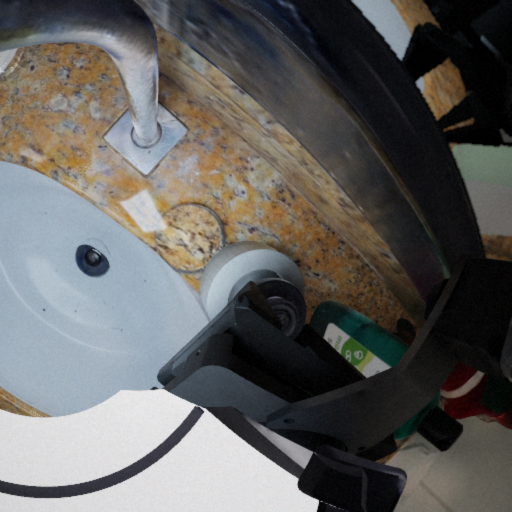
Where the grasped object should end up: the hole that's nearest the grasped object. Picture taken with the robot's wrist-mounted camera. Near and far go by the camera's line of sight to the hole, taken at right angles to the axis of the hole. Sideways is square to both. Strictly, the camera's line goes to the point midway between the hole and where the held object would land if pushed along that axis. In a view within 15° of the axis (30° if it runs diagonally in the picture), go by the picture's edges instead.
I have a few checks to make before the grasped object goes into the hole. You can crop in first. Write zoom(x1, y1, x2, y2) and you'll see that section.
zoom(190, 250, 340, 400)
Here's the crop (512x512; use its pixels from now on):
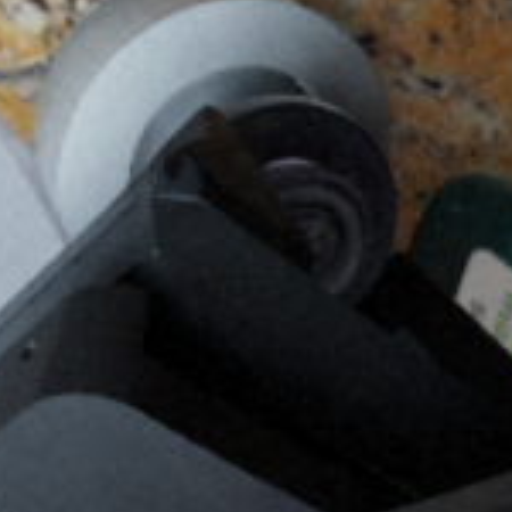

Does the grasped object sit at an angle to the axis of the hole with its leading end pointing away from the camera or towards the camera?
Away

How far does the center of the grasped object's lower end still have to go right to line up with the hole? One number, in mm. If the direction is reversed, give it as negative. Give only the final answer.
0.0
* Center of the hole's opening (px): (236, 173)
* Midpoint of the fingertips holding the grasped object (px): (291, 204)
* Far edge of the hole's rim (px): (297, 238)
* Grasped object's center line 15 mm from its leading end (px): (302, 235)
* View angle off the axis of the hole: 32°
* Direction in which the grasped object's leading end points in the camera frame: [-0.26, -0.03, 0.97]
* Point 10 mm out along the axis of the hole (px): (253, 191)
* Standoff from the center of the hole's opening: 23.0 mm
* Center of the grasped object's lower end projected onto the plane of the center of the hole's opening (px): (235, 172)
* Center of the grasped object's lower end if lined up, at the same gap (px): (278, 217)
